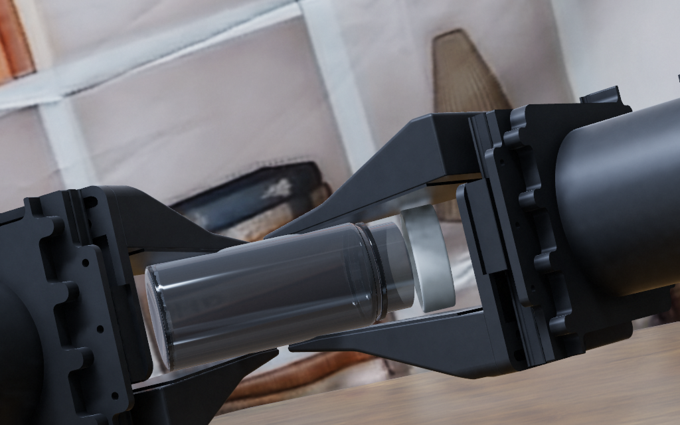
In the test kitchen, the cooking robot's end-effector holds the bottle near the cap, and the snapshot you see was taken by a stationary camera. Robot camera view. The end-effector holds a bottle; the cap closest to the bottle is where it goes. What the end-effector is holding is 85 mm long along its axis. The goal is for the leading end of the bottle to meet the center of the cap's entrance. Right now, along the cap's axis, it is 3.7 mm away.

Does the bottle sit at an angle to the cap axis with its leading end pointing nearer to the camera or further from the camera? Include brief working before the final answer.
If it were straight, the bottle would be seen about 87° from end-on
It's seen about 76° from end-on
Its rear end leans 87 - 76 = 11° nearer to the camera, so its leading end points further from the camera
So: Further

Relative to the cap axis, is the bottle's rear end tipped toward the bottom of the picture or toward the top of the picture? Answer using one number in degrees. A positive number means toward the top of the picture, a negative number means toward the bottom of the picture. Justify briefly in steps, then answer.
Leading end at (400, 264)
50 mm back along its center line: (258, 296)
If it were straight, that would be at (257, 297)
The difference has a component of 1.1 px toward the top of the picture
At about 2.96 px/mm, that's 1.1 / 2.96 = 0.4 mm
Its rear end leans asin(0.4 / 50) = 0° that way
So: 0
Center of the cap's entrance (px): (411, 262)
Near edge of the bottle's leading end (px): (410, 262)
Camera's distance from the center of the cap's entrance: 55.6 cm
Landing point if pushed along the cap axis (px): (410, 262)
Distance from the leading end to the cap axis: 6.7 mm
